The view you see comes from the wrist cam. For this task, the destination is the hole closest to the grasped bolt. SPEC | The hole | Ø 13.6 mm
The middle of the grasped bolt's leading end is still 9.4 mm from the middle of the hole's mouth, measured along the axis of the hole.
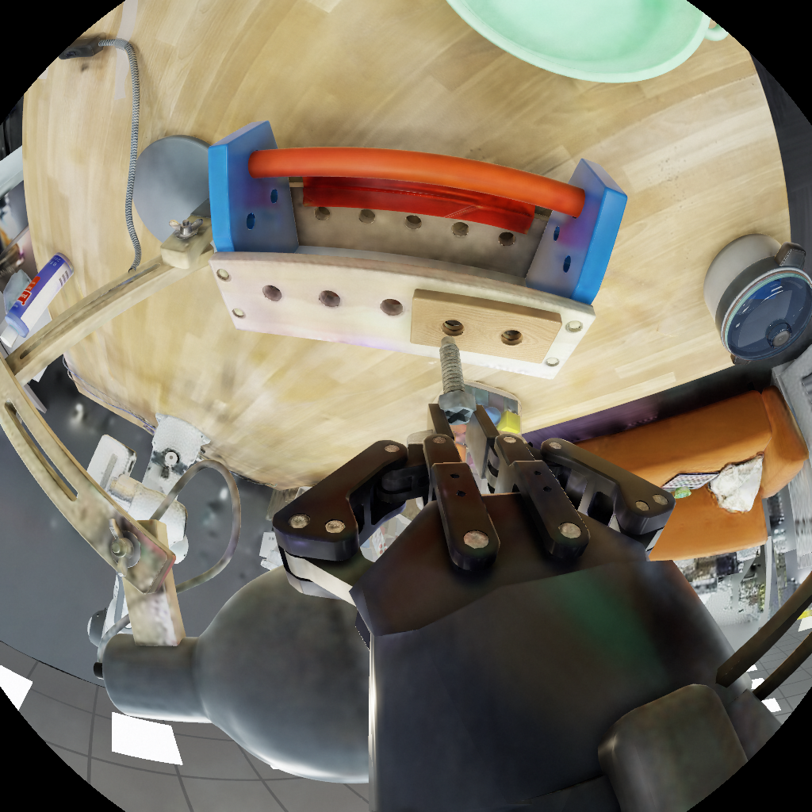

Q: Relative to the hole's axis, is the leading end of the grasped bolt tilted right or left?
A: left
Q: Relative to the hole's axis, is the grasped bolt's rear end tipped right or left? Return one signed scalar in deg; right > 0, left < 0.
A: +9.6
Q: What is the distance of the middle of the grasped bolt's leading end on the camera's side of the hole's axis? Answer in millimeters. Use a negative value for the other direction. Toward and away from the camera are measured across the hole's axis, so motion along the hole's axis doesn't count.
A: -0.7
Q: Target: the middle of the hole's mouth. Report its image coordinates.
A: (452, 328)
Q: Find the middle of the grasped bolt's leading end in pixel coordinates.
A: (447, 340)
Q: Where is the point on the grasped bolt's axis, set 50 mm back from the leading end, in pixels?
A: (456, 415)
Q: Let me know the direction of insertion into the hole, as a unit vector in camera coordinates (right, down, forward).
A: [0.15, -0.85, 0.50]
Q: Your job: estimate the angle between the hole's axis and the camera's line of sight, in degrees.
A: 46.0°
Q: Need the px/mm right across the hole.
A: 1.7
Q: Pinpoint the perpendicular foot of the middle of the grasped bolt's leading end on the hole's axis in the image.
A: (451, 339)
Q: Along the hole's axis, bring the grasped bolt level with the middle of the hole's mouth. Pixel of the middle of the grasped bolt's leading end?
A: (449, 328)
